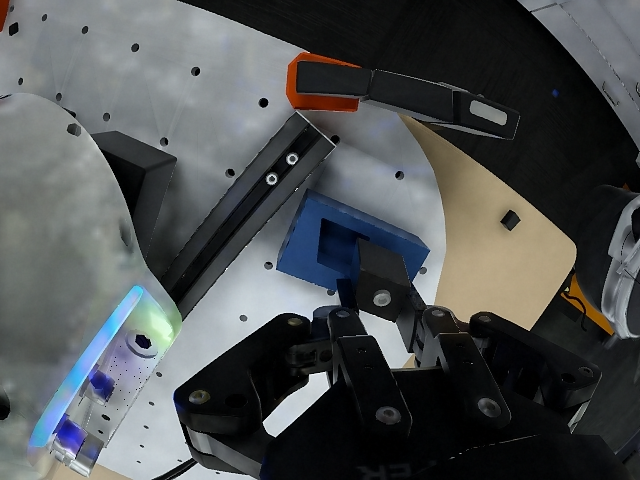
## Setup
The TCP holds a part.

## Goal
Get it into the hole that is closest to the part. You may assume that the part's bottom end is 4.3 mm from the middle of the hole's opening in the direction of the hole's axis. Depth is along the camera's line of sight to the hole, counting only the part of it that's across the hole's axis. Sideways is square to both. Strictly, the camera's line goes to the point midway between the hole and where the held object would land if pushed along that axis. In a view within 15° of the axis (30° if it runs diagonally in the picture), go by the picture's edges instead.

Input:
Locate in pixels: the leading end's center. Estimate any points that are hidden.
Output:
(374, 265)

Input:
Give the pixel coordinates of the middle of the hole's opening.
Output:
(341, 250)

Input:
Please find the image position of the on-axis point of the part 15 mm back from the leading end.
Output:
(377, 284)

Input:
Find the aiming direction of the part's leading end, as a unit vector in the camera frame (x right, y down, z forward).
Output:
[0.03, -0.56, 0.83]

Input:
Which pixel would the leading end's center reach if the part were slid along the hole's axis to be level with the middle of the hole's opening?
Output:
(372, 261)

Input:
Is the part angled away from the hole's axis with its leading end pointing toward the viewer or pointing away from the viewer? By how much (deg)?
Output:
10 degrees toward

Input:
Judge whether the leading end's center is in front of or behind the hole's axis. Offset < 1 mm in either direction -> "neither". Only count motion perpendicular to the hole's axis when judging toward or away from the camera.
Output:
Behind

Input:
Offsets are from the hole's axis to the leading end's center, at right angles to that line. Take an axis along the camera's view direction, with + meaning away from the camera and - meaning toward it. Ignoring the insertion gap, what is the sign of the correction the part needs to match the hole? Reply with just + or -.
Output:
-

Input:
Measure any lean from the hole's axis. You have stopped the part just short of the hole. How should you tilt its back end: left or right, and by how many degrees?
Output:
Right, 10°
